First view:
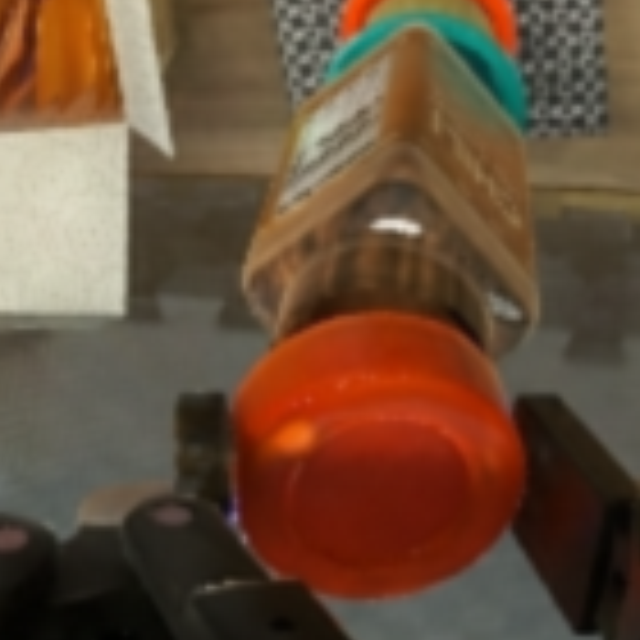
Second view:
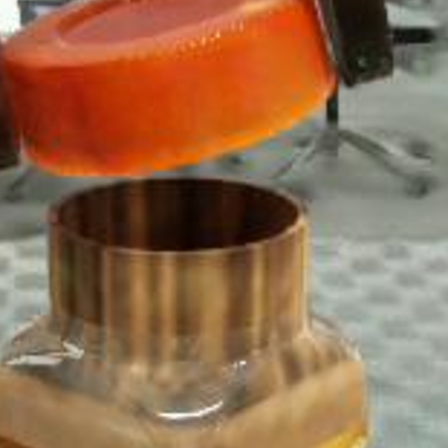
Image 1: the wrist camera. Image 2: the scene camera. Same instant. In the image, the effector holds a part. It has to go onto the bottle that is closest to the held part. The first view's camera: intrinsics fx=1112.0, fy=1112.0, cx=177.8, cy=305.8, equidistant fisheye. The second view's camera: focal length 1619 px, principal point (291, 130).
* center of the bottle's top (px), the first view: (377, 377)
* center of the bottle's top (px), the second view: (179, 211)
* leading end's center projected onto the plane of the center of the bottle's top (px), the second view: (180, 210)
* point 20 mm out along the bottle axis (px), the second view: (179, 74)

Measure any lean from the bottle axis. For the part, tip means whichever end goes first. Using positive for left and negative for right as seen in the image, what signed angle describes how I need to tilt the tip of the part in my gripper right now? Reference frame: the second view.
13°

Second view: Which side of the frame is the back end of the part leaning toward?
Left
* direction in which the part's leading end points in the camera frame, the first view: [0.00, -0.51, 0.86]
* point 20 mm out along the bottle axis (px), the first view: (366, 455)
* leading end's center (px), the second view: (180, 113)
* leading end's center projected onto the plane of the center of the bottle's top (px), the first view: (376, 379)
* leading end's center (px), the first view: (368, 434)

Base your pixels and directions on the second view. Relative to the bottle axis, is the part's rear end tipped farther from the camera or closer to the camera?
closer
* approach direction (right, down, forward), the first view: [0.23, -0.54, 0.81]
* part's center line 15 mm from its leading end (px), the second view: (154, 11)

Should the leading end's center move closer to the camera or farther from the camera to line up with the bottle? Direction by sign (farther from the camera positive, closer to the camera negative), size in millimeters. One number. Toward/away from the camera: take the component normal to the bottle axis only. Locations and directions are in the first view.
-0.5
